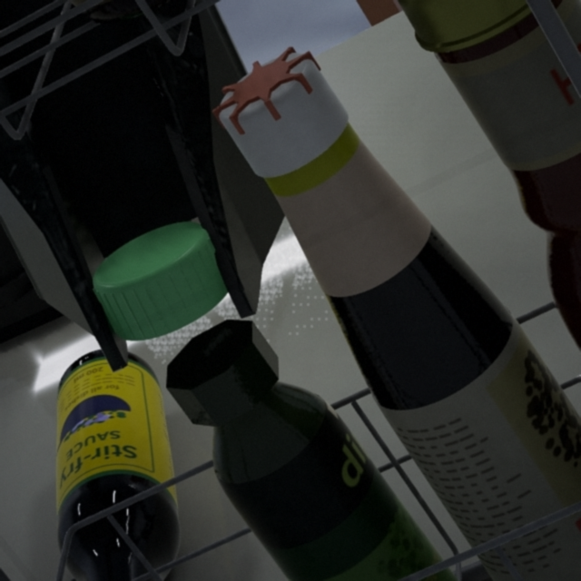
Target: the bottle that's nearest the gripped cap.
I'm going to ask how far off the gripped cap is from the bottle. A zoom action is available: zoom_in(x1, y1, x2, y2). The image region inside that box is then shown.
zoom_in(100, 260, 300, 460)
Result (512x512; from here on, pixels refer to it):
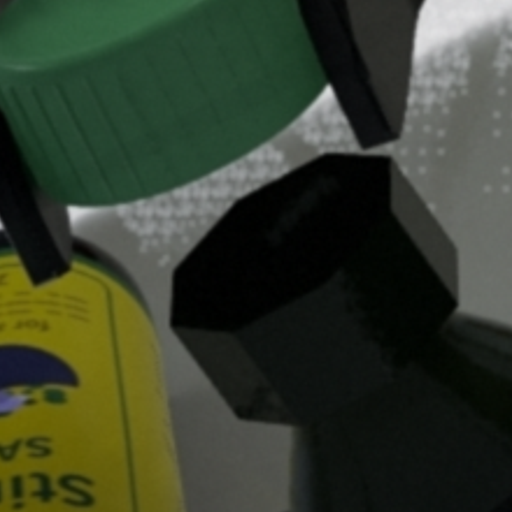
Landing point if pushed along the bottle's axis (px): [276, 237]
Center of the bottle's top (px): [277, 240]
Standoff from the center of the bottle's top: 18.0 mm

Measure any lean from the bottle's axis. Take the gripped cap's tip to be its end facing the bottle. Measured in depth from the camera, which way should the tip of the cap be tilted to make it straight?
Away from the camera

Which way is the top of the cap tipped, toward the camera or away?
away

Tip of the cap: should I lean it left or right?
Right.

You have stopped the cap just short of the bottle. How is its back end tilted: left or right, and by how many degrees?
Right, 8°
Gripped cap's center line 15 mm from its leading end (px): [134, 5]
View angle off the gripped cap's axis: 69°
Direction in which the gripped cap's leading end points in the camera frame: [0.40, 0.84, 0.37]
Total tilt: 9°
